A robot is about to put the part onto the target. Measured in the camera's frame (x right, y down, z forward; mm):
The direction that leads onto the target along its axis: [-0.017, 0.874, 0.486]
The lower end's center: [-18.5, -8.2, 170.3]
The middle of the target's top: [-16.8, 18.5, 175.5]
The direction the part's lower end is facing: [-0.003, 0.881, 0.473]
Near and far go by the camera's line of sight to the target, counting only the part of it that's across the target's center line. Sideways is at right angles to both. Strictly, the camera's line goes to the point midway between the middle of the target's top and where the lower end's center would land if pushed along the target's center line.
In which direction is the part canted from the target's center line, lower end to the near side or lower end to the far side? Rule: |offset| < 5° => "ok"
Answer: ok
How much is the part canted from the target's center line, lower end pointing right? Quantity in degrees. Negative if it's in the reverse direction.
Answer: 1
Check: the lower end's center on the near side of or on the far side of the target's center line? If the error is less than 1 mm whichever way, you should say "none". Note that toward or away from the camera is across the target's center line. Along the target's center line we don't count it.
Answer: Far side
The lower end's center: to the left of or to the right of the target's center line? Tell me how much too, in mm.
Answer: Left, 1.2 mm
